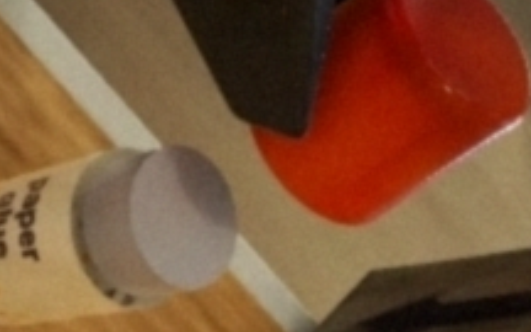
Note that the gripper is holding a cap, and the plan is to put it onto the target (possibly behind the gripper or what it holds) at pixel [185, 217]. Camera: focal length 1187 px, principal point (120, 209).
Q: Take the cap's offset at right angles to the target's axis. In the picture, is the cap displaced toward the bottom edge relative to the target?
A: No
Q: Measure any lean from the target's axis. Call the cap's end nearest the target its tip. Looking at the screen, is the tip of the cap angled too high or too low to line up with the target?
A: Too low
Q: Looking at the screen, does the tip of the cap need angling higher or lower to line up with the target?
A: Higher
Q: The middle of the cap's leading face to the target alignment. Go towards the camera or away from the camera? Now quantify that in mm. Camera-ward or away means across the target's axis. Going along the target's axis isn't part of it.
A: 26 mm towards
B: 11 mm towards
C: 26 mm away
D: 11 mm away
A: B
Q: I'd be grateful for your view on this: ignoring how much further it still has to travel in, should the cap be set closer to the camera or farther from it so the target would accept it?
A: closer
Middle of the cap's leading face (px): (319, 143)
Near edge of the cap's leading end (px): (260, 155)
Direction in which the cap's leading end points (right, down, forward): [-0.55, 0.47, 0.69]
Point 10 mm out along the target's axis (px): (233, 206)
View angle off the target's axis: 44 degrees
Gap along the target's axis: 19 mm
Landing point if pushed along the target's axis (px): (227, 167)
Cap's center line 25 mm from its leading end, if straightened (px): (470, 105)
